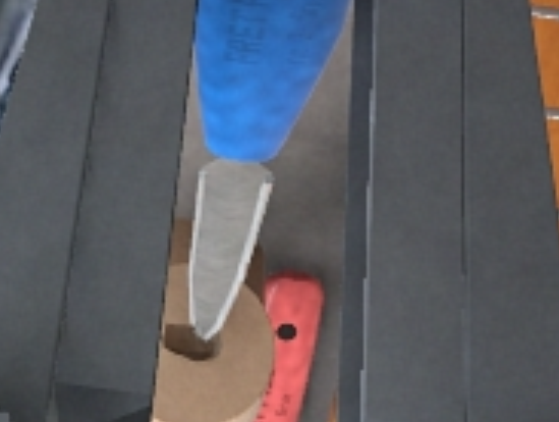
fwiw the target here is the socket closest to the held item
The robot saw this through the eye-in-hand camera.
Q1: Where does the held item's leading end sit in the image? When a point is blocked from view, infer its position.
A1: x=204, y=337
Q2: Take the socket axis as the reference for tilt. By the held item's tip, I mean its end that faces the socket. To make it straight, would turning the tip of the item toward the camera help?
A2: Yes
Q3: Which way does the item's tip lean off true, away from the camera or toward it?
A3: Away
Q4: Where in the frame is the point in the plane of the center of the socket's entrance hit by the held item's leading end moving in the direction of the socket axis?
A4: x=202, y=345
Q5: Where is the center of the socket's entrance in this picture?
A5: x=192, y=343
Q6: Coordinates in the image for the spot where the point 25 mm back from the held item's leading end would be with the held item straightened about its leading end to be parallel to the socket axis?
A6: x=213, y=293
